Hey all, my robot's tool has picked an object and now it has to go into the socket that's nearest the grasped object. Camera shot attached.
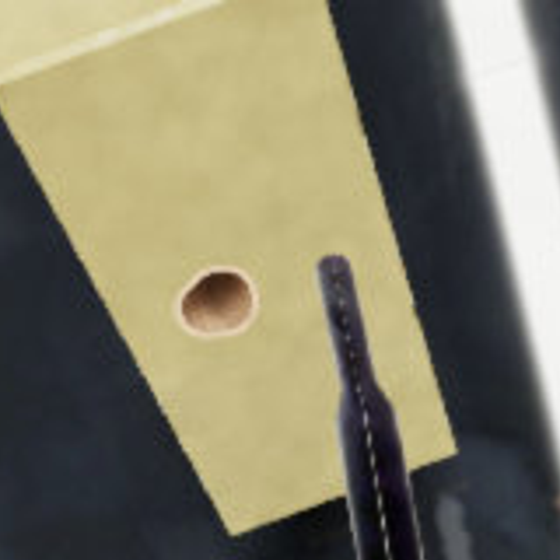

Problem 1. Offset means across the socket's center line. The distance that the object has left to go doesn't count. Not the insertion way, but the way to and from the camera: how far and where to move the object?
13 mm farther from the camera

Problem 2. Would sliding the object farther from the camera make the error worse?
No

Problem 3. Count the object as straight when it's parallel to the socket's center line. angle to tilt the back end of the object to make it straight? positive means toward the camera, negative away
+15.8°

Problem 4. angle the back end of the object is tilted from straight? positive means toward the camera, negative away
-15.8°

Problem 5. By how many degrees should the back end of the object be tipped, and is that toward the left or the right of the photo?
6.3°, toward the right.

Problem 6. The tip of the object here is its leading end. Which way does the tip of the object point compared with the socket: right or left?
Right

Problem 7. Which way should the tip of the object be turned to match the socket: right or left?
Left

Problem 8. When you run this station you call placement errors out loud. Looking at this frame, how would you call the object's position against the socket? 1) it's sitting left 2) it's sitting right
2

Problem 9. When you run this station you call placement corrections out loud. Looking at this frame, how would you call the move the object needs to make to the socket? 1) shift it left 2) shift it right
1
